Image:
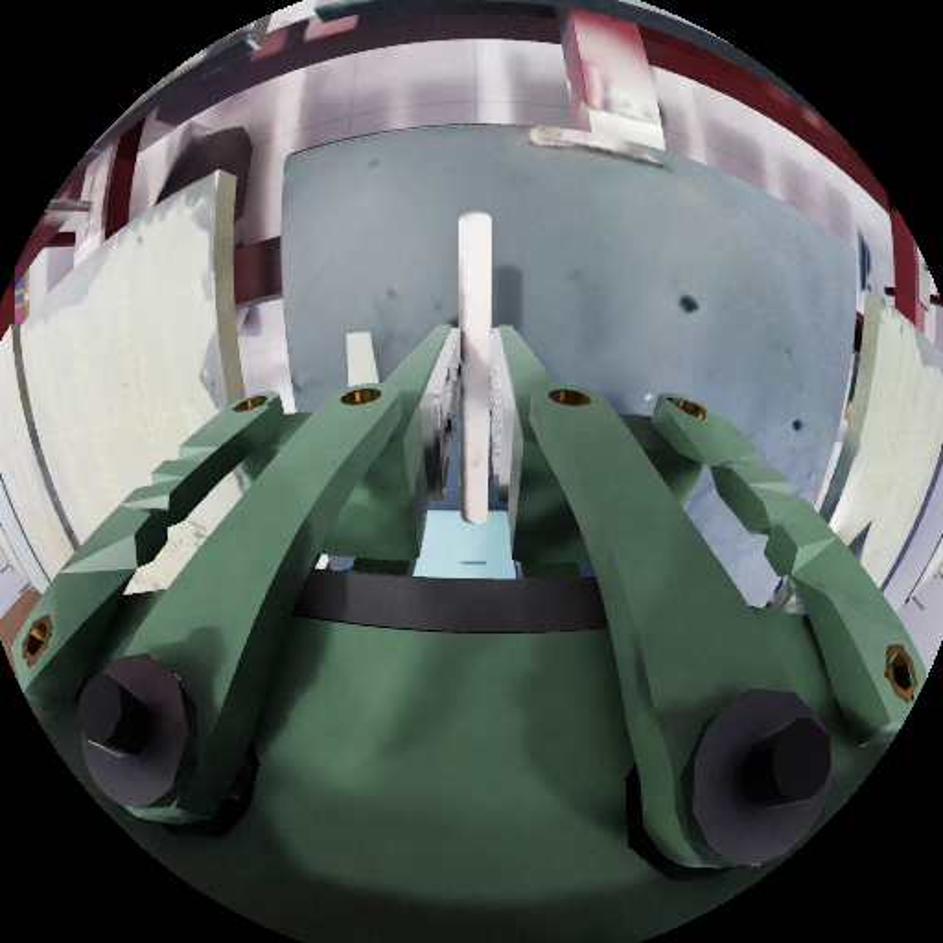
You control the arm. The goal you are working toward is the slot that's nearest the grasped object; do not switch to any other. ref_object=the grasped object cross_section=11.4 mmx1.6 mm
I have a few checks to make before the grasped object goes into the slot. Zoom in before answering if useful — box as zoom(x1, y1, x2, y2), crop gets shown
zoom(380, 460, 570, 650)
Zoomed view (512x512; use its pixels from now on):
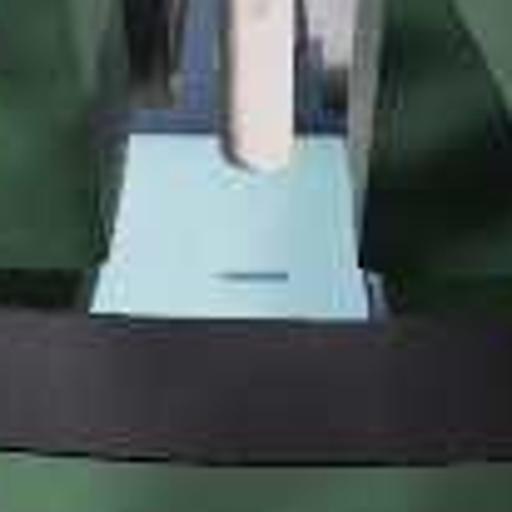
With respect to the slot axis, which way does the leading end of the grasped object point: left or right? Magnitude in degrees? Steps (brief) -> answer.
Leading end at [254, 170]
20 mm back along its center line: [255, 60]
If it were straight, that would be at [254, 60]
The difference has a component of 1.1 px right
At about 6.64 px/mm, that's 1.1 / 6.64 = 0.2 mm
Its back end leans asin(0.2 / 20) = 1° that way, so its leading end points left
Answer: left, 1°
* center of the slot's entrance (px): [251, 276]
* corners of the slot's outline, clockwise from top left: [216, 270], [287, 271], [287, 281], [216, 281]
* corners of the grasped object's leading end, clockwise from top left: [226, 164], [285, 171], [283, 176], [224, 170]
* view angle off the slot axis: 50°
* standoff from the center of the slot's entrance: 25.2 mm
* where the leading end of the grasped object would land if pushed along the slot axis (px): [255, 288]
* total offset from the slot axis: 3.4 mm
